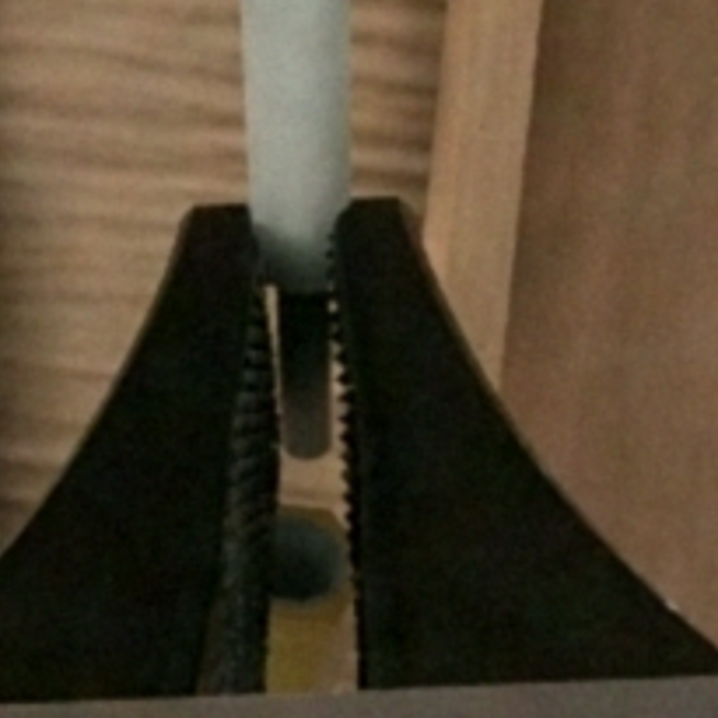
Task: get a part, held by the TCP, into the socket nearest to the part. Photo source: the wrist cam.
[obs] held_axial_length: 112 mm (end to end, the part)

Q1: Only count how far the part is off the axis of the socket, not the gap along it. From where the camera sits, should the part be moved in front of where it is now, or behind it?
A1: behind
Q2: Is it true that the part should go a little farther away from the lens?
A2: Yes
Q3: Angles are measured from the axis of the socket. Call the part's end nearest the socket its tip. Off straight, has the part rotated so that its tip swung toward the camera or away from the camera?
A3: Away from the camera
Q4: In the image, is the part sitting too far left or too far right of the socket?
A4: Left
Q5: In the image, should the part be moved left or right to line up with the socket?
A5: Right
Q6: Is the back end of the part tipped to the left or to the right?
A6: left
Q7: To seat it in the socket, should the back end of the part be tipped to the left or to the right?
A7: right
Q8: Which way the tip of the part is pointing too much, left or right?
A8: It points too much to the right.
